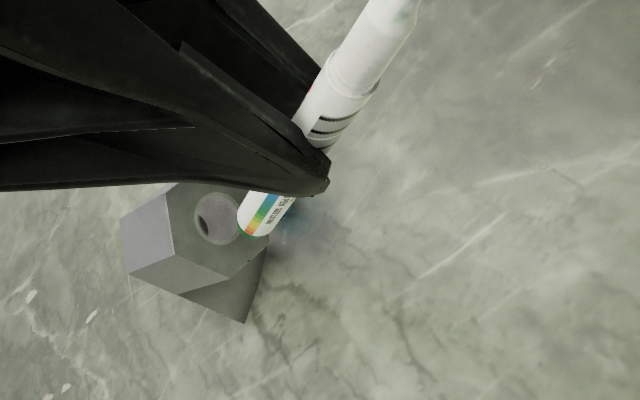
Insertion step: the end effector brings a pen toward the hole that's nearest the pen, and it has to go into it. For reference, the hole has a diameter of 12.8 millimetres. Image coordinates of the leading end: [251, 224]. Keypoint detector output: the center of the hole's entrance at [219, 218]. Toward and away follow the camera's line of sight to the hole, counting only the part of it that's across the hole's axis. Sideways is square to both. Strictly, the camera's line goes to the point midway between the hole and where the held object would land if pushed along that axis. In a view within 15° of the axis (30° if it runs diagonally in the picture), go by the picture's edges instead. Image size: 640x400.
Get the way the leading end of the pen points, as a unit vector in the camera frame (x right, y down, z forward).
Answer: [-0.25, 0.29, 0.92]
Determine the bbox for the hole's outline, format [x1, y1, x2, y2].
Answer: [198, 196, 239, 240]
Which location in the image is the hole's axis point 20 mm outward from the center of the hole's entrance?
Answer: [249, 204]
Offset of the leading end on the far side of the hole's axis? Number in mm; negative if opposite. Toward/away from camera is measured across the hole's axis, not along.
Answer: 5.1
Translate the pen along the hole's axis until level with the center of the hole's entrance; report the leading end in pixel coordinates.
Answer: [241, 228]
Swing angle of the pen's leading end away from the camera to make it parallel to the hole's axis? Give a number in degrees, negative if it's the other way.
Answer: -12
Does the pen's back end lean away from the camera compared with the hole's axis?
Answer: No
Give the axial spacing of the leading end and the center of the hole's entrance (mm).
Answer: 7.2 mm
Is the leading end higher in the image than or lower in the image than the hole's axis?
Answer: Lower
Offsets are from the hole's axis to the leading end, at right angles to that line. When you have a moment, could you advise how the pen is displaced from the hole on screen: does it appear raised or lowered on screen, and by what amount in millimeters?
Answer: Lowered, 5.2 mm
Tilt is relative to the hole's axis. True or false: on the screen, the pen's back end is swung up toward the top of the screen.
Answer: True
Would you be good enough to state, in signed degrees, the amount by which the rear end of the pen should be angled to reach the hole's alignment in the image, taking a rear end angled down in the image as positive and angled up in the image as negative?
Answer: +11°
